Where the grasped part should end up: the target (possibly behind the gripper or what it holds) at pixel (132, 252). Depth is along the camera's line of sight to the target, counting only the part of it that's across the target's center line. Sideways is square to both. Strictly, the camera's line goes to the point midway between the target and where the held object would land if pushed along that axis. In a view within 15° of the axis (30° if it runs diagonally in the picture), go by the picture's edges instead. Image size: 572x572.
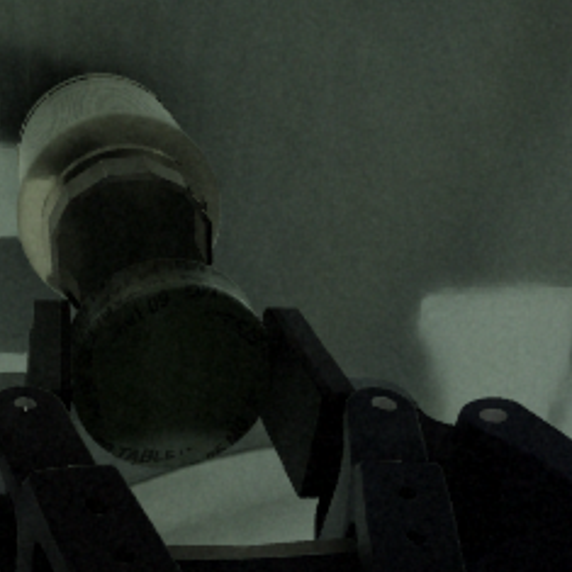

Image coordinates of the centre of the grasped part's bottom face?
[163, 350]
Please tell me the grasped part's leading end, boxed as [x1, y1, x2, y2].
[66, 257, 258, 434]
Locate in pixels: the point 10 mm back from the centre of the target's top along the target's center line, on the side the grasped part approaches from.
[139, 270]
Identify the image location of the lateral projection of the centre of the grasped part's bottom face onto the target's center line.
[137, 265]
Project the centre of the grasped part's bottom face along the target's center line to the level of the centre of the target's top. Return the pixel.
[158, 334]
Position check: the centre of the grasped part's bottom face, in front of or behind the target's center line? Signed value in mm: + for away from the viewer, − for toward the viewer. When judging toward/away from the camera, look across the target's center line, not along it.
20
